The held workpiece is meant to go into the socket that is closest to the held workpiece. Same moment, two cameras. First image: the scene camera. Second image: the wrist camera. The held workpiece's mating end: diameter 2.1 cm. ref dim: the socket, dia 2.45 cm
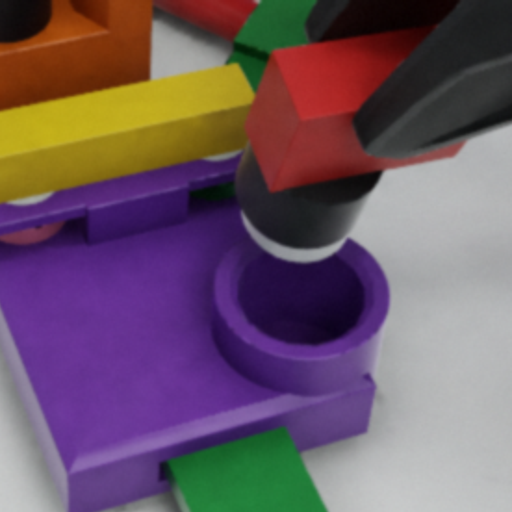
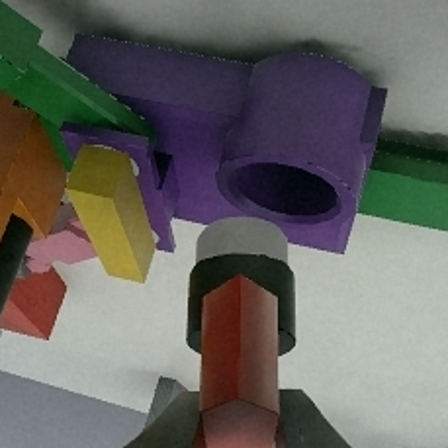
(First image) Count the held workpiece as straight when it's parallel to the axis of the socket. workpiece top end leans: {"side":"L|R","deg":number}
{"side":"R","deg":10}
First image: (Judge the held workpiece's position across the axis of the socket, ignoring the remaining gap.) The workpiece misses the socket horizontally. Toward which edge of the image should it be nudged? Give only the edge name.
right
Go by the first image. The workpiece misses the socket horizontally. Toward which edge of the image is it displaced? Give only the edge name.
left
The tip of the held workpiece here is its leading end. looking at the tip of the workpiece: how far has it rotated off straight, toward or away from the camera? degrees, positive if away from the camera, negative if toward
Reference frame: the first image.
+10°
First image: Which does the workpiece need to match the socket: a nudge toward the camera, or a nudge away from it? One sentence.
It needs a nudge toward the camera.
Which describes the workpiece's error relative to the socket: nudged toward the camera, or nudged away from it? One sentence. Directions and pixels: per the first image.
It's nudged away from the camera.
